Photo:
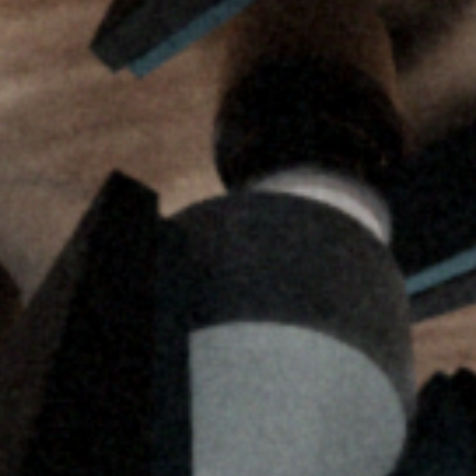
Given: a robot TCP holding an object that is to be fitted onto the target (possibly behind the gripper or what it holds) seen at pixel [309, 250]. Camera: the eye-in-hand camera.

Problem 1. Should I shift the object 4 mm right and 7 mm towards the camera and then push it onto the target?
No. That move goes the wrong way. Move the object 4 mm right and 7 mm away from the camera. Then push it straight on.
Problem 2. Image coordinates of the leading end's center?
(265, 311)
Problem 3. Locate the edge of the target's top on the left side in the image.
(233, 249)
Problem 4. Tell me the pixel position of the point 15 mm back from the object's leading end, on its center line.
(260, 424)
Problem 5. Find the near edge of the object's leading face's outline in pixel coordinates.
(263, 189)
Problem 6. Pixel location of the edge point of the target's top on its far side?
(308, 309)
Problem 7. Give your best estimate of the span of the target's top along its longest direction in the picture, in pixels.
149 px
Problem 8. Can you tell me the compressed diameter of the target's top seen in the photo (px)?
122 px
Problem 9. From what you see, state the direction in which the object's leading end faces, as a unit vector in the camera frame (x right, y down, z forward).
[-0.03, -0.69, 0.72]
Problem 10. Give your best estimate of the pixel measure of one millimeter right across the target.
8.8
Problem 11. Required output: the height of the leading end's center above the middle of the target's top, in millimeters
20 mm
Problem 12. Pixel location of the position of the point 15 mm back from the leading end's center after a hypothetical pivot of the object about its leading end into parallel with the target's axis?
(261, 422)
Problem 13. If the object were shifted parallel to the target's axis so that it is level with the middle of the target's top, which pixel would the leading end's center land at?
(269, 197)
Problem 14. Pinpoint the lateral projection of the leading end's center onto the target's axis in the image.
(311, 366)
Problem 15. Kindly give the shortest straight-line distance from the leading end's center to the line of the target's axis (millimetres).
8 mm
